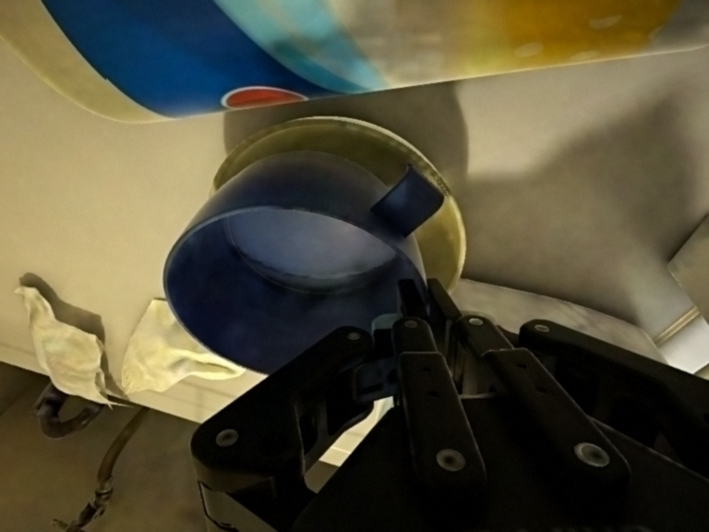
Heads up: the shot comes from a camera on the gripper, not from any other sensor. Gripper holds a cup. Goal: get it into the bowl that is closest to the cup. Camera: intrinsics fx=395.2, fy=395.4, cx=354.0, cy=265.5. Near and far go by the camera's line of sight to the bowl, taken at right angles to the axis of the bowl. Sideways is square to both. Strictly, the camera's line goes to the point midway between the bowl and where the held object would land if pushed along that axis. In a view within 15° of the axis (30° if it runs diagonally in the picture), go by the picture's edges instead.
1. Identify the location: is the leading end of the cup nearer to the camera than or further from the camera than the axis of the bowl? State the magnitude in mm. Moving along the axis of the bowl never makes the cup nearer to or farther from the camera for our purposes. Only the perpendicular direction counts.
13.7 mm nearer

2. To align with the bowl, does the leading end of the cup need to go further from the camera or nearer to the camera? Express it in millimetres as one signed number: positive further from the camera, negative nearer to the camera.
+13.7

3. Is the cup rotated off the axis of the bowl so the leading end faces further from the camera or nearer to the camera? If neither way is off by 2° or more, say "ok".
ok

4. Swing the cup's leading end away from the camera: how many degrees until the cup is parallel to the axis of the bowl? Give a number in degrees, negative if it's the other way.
+1

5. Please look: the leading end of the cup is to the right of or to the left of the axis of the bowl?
left

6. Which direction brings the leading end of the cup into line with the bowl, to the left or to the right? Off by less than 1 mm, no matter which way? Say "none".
right

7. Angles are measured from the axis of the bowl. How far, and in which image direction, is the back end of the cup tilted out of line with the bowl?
8° to the right

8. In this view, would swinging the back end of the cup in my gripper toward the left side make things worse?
No
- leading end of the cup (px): (313, 232)
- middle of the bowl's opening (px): (331, 249)
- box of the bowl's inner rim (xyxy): [212, 125, 460, 334]
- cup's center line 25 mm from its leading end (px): (306, 266)
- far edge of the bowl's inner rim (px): (298, 323)
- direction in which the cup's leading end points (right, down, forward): [0.05, -0.68, 0.73]
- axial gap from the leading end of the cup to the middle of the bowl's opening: 9.9 mm
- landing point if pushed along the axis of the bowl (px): (318, 222)
